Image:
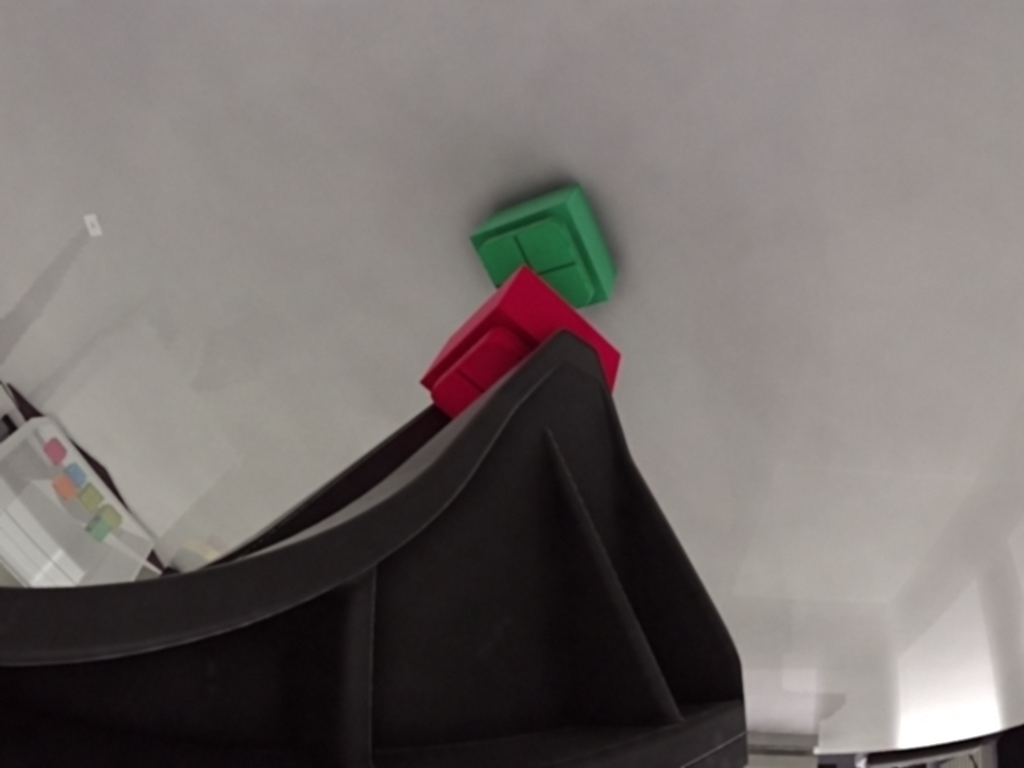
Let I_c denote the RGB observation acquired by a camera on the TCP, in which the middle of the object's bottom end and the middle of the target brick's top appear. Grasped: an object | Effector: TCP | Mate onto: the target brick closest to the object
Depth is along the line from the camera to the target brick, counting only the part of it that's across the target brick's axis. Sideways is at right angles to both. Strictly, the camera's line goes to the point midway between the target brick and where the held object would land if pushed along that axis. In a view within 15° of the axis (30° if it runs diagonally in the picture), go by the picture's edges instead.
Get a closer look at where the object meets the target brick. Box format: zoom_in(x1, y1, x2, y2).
zoom_in(440, 100, 790, 450)
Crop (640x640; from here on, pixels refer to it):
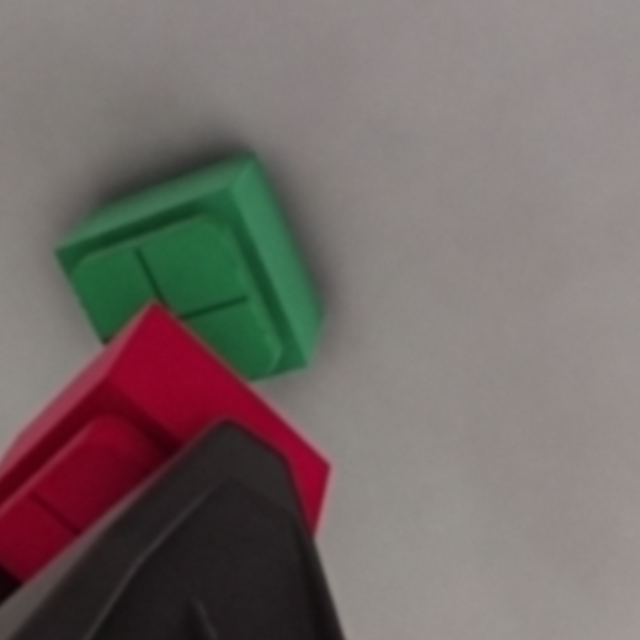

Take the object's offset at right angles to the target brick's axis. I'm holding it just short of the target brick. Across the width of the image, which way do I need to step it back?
To the left.

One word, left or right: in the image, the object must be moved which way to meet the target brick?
left

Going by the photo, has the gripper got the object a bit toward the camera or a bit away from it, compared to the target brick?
A bit away from the camera, 3 mm.

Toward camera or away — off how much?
3 mm away from the camera.

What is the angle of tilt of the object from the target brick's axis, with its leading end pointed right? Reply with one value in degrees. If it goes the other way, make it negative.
0

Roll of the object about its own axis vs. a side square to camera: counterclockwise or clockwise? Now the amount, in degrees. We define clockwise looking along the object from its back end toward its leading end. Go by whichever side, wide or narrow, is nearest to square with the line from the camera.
Clockwise, 20°

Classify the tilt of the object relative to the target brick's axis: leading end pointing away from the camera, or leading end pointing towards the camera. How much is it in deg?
0°

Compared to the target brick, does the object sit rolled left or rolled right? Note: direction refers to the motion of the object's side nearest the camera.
Left

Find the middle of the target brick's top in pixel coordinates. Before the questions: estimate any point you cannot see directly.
[171, 321]

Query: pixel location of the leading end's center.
[167, 449]

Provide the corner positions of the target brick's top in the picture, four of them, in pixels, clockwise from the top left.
[61, 272], [214, 217], [283, 373], [134, 411]

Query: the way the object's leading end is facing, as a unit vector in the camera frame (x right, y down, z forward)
[0.29, -0.61, 0.74]

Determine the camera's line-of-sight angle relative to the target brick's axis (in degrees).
31°

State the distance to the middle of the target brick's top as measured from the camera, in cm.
14.8 cm

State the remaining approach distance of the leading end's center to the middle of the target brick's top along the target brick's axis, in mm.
24 mm

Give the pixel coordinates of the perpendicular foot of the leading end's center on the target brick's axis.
[123, 402]

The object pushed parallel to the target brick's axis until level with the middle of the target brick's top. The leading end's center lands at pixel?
[209, 362]
